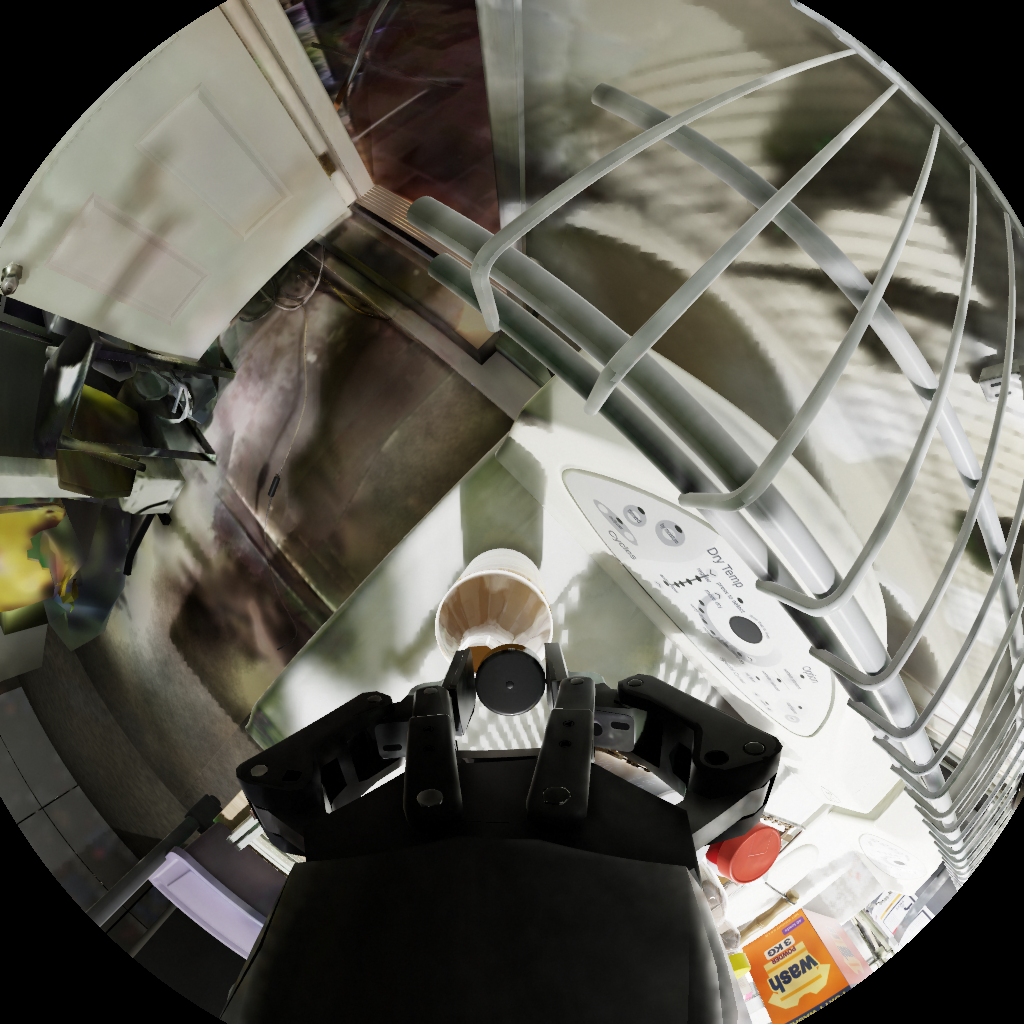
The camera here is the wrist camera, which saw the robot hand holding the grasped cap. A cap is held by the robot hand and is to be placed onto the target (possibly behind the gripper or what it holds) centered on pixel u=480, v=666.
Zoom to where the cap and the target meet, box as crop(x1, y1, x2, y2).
crop(400, 540, 590, 730)
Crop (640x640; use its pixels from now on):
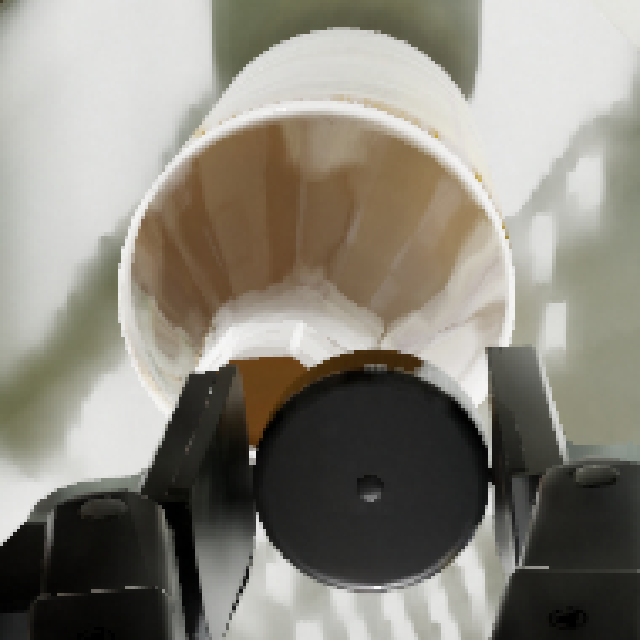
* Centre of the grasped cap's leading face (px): x=373, y=459
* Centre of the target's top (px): x=269, y=427
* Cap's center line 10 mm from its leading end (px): x=369, y=480
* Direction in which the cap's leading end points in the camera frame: [0.05, 0.14, 0.99]
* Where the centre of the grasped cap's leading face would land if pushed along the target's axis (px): x=374, y=450
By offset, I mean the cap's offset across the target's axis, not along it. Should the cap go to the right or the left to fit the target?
It should go to the left.
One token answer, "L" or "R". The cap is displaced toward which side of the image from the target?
R
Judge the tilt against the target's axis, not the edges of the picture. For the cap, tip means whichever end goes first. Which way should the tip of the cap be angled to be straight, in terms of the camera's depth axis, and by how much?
Toward the camera, 9°
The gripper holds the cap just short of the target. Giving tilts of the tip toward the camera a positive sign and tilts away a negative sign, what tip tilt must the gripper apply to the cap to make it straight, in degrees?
+9°
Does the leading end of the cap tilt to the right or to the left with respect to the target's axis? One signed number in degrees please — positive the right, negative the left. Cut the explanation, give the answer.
3
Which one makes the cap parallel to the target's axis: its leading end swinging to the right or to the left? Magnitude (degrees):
3° left
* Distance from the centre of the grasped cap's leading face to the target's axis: 14.1 mm
